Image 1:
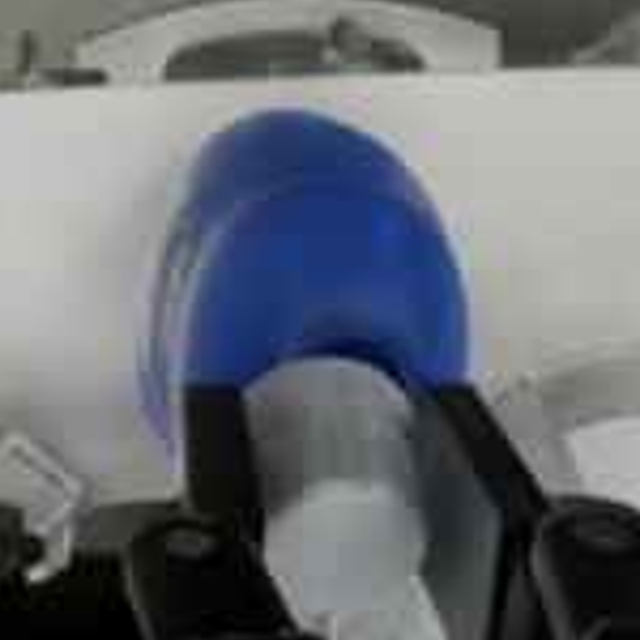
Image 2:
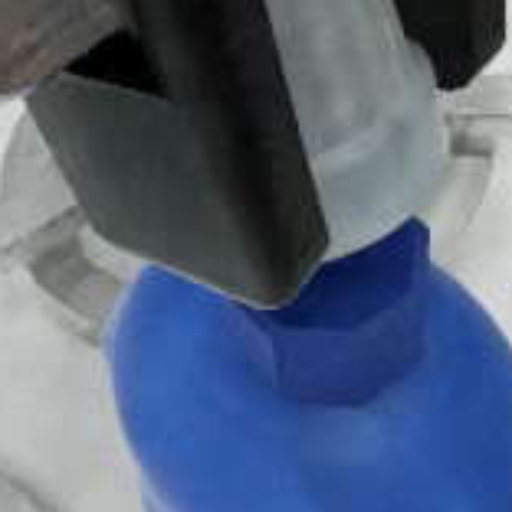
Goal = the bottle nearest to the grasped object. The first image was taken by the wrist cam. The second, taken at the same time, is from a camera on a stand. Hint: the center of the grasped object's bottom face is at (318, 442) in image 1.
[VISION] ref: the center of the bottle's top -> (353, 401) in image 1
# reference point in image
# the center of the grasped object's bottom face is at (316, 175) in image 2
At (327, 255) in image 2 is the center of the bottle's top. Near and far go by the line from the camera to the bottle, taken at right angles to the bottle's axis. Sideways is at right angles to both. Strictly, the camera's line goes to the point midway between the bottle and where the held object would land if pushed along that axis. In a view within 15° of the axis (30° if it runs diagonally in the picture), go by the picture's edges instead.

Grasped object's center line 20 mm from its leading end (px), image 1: (340, 534)
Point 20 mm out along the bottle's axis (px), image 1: (380, 439)
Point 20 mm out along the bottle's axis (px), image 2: (324, 86)
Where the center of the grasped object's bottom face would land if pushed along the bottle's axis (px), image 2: (317, 201)
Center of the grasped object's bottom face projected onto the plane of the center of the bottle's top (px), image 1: (314, 435)
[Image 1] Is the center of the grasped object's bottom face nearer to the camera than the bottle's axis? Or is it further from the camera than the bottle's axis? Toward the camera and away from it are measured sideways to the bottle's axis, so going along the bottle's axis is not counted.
Further
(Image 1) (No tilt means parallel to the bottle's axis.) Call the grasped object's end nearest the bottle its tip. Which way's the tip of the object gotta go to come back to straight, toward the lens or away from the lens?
Away
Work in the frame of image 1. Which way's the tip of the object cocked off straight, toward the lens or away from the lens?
Toward
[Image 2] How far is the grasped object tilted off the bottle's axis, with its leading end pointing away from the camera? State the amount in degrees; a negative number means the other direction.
-9
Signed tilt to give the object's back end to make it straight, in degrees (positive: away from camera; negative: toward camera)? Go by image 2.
-9°
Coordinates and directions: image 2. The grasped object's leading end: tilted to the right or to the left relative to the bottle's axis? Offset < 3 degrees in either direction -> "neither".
Right
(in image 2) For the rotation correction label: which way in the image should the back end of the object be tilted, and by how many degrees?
Right, 14°
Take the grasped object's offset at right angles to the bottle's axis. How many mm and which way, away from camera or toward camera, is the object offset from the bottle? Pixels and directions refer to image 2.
7 mm away from the camera.
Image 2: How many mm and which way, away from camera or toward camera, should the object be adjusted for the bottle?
7 mm toward the camera.
